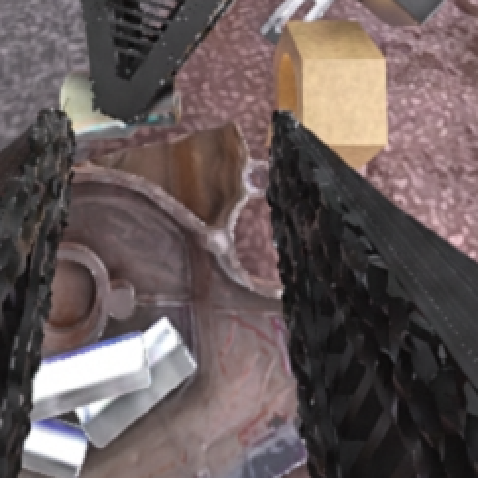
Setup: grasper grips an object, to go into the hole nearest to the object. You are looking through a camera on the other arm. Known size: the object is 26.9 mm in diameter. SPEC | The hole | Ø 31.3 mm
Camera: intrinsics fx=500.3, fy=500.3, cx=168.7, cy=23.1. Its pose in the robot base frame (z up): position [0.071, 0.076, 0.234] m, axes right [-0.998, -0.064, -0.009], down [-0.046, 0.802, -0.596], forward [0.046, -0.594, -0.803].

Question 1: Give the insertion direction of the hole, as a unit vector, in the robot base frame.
[-1.00, -0.06, 0.00]
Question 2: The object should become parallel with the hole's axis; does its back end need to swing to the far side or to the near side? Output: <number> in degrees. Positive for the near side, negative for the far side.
9
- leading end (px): [177, 100]
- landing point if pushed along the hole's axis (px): [287, 100]
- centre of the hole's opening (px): [286, 94]
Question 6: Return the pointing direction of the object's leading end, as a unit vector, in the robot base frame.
[-0.99, -0.02, 0.15]
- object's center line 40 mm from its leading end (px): [78, 104]
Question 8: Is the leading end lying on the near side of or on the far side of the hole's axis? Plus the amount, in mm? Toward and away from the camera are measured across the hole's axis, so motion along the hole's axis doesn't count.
Hard to tell from this view: probably between 2.0 mm to the near side and 12.0 mm to the far side. A closer look or another angle would help.
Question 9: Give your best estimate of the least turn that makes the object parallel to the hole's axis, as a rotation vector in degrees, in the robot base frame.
[1, -9, 3]
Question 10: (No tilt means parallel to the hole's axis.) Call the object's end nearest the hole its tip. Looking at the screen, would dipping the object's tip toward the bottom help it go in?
Yes
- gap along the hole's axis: 42.5 mm
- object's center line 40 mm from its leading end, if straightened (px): [74, 100]
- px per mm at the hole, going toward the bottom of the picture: 2.6
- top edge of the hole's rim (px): [285, 53]
